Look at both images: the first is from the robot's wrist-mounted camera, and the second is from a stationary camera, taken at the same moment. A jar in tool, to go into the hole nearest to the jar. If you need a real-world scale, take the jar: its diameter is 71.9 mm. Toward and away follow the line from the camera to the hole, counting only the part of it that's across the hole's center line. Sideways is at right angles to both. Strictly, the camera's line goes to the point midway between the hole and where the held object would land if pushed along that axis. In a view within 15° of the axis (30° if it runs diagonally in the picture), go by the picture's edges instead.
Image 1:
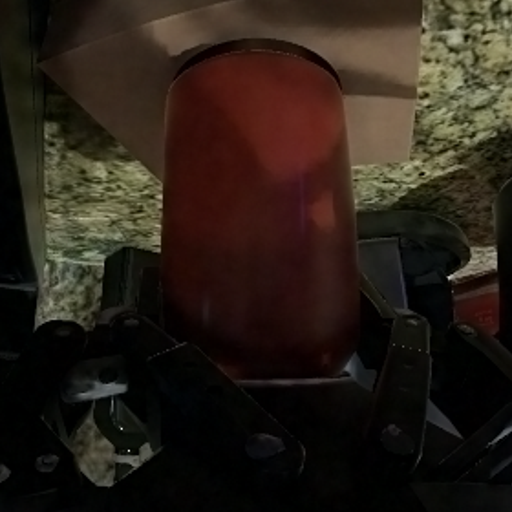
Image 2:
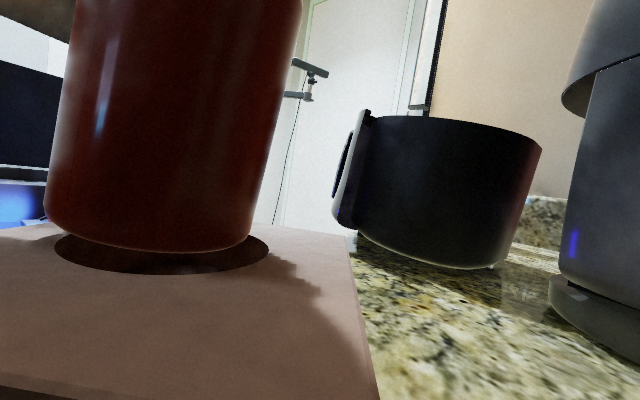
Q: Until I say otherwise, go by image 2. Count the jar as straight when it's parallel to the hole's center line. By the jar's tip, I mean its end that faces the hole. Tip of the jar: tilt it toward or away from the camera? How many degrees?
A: Toward, 4.6°
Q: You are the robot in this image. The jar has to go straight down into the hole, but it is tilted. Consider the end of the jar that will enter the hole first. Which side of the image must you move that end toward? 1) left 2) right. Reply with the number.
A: 2
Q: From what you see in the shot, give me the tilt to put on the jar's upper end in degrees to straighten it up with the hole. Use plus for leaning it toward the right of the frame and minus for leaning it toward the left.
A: -5.1°
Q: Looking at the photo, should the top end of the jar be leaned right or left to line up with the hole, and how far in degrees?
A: Left, 5.1°
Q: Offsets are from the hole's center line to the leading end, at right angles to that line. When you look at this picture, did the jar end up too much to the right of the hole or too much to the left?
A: left
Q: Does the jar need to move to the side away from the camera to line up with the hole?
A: No
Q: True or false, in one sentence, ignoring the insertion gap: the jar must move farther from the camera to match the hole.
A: False, it must not move farther from the camera.
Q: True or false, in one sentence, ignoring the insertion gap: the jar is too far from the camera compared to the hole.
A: True, it is too far from the camera.
